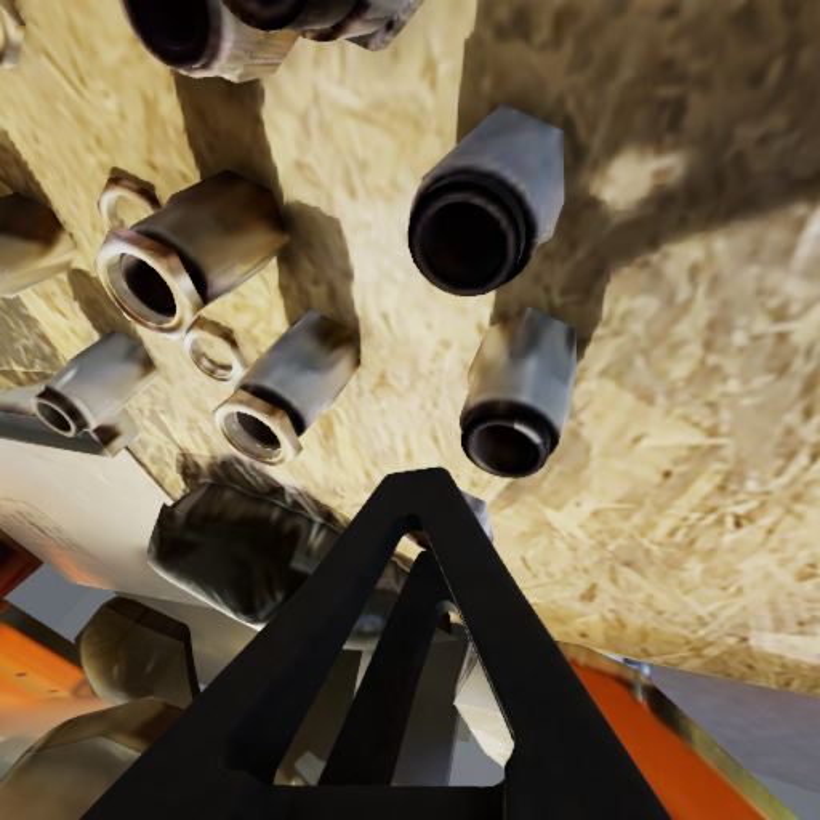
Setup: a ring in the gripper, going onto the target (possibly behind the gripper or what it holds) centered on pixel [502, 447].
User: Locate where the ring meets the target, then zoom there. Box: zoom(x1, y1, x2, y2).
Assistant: zoom(340, 300, 660, 620)
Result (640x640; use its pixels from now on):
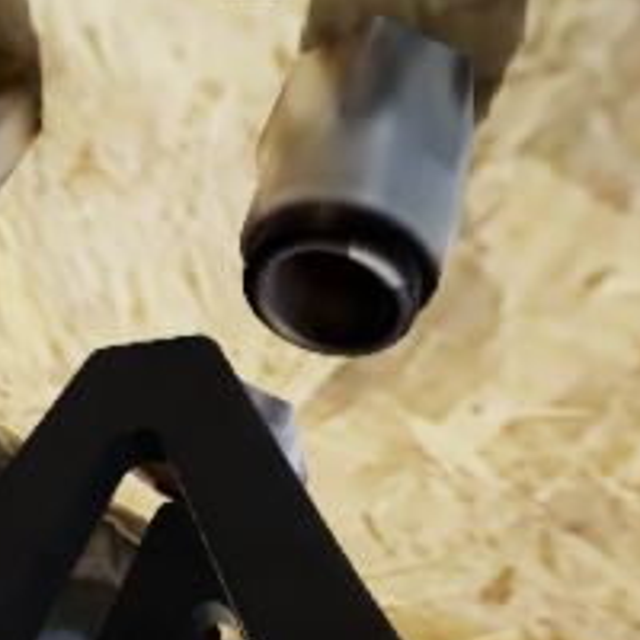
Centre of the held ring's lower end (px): [199, 427]
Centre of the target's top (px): [326, 296]
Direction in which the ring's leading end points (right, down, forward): [0.33, -0.67, 0.66]
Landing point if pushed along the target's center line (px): [230, 344]
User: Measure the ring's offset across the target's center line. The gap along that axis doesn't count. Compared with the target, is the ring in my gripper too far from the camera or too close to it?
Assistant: It's too far from the camera.
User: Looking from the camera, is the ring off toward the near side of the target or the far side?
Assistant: Far side
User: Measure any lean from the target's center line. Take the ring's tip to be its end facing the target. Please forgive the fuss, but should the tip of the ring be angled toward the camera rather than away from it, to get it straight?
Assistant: No
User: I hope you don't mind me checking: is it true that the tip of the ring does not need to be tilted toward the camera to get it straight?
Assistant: Yes
